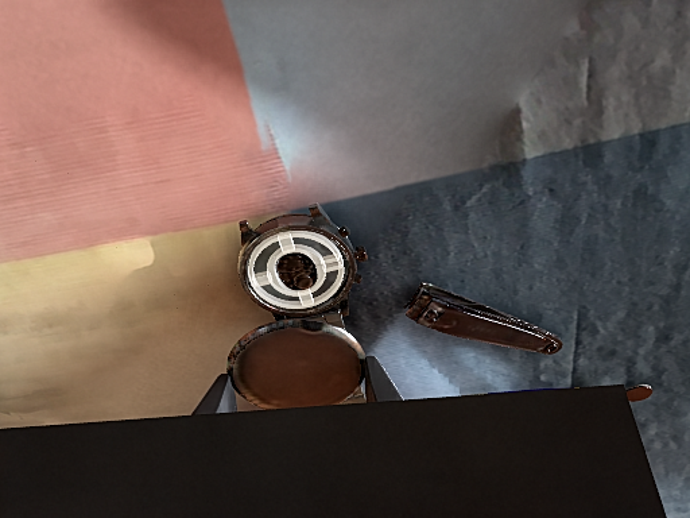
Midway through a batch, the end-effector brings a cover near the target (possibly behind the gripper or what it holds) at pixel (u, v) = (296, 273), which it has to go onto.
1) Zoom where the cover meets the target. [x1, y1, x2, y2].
[70, 138, 450, 518]
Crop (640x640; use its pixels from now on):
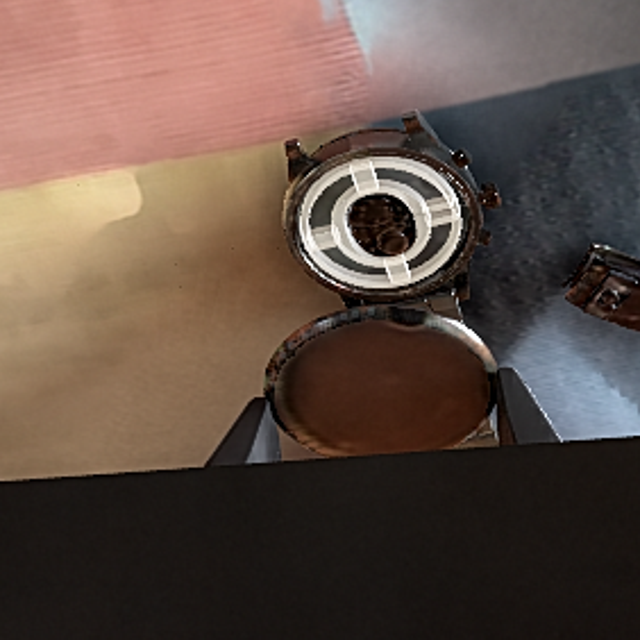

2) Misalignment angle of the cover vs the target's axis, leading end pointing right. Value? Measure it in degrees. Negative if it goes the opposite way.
0.9

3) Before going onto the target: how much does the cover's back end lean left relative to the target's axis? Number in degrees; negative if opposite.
0.9

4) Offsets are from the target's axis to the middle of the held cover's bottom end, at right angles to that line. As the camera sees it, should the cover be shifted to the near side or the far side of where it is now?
the far side

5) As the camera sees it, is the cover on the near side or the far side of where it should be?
the near side

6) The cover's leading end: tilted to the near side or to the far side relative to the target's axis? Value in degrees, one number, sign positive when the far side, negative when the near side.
-0.9

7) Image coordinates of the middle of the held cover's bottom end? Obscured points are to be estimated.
[382, 386]

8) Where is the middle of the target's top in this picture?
[381, 229]

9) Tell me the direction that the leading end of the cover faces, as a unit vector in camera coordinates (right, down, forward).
[-0.07, -0.61, 0.79]

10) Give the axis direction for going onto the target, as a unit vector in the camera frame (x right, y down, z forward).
[-0.08, -0.59, 0.80]

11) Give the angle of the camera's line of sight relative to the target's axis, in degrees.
38.0°

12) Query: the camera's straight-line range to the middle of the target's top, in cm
20.7 cm

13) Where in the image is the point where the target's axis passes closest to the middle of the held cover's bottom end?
[385, 427]

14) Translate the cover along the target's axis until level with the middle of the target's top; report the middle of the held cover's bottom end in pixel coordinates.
[379, 191]
